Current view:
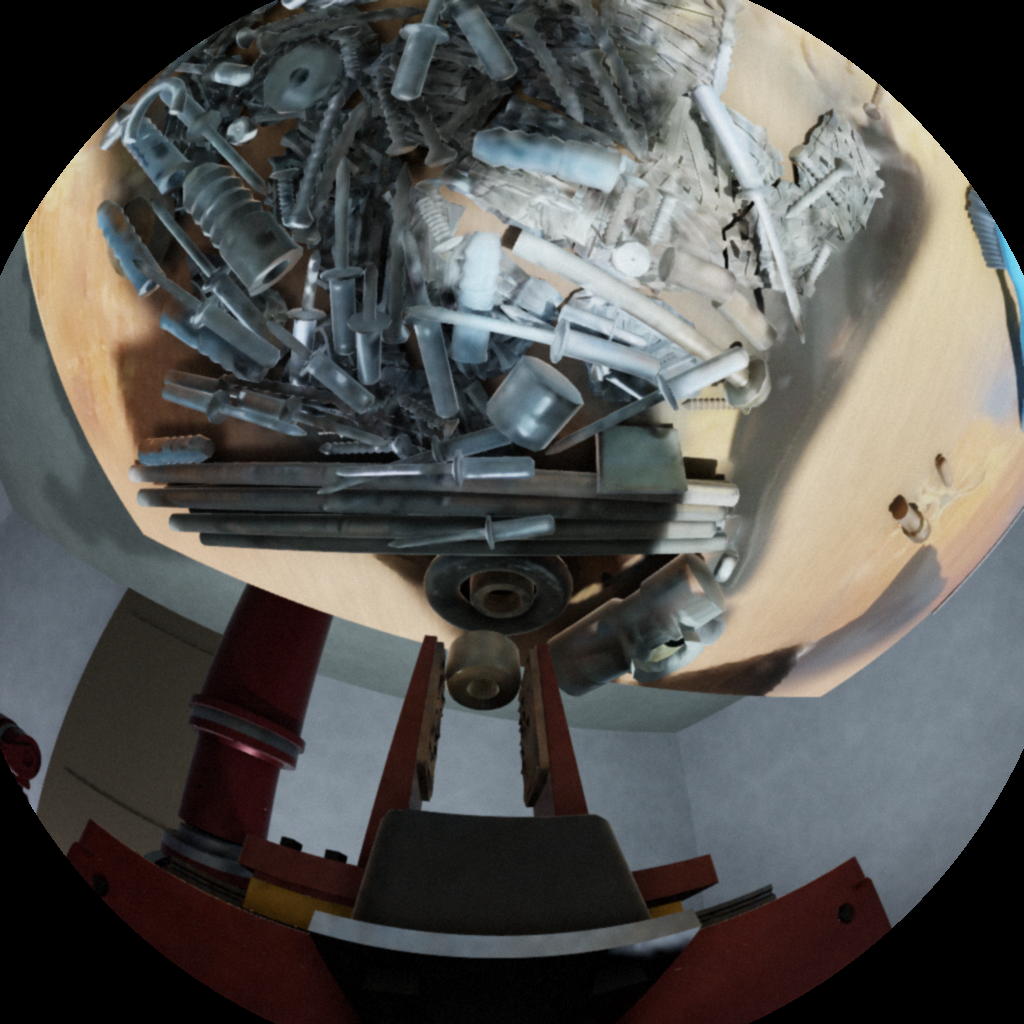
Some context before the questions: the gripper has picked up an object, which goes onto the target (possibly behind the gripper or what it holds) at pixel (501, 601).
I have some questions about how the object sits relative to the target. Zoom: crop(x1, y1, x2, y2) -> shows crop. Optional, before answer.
crop(400, 540, 580, 720)
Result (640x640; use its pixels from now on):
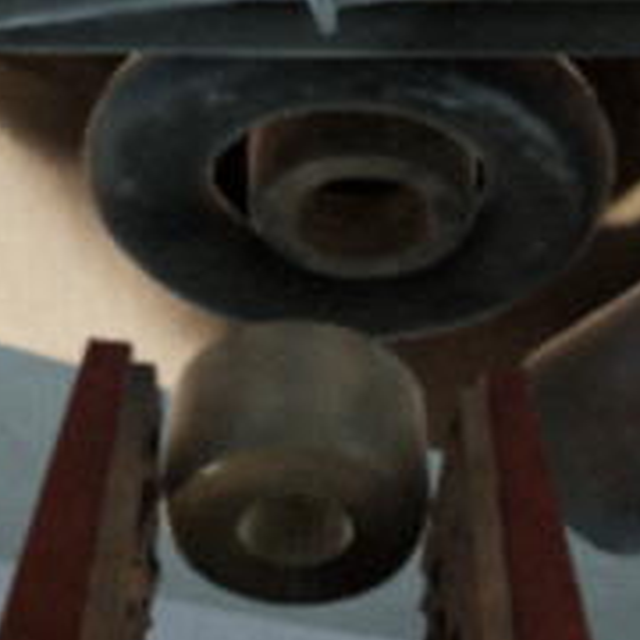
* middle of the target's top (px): [362, 220]
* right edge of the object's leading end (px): [424, 416]
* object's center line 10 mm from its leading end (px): [295, 496]
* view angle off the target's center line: 53.9 deg
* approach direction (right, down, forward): [-0.01, -0.65, 0.76]
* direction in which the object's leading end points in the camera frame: [-0.04, -0.39, 0.92]
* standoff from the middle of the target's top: 20.5 mm
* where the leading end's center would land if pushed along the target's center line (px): [304, 230]

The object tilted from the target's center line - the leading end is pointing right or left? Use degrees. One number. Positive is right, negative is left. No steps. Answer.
-1.0

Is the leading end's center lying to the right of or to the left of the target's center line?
left

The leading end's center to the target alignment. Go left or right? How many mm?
right, 5.6 mm

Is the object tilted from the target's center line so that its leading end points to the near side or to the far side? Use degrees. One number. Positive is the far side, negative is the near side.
+17.8

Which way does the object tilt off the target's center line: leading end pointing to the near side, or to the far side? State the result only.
far side

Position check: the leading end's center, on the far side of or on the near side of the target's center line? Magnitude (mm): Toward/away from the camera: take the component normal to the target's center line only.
far side, 2.0 mm
